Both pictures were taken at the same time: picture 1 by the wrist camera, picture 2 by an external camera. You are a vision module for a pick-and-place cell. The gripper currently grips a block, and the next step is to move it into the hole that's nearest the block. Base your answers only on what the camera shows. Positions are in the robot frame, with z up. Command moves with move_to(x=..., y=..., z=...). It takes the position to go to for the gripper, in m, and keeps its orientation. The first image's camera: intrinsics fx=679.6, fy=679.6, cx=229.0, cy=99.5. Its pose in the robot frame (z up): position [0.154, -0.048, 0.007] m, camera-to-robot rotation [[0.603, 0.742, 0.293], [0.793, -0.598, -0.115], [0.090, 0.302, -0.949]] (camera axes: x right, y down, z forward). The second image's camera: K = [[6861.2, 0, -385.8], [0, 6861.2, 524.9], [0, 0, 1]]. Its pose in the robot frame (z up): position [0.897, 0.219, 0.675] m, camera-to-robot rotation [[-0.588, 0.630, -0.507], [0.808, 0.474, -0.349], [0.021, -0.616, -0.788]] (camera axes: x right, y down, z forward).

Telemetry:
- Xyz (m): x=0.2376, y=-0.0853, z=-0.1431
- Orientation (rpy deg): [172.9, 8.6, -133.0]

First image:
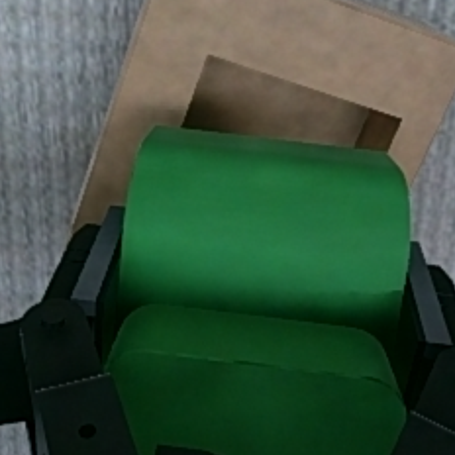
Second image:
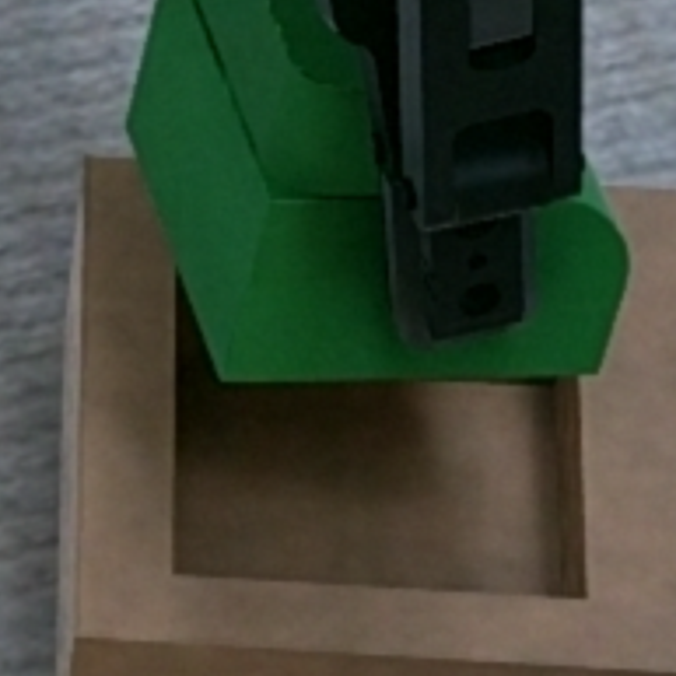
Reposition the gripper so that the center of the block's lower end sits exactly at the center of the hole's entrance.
move_to(x=0.2397, y=-0.0757, z=-0.1791)
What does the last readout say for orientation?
[172.9, 8.6, -133.0]
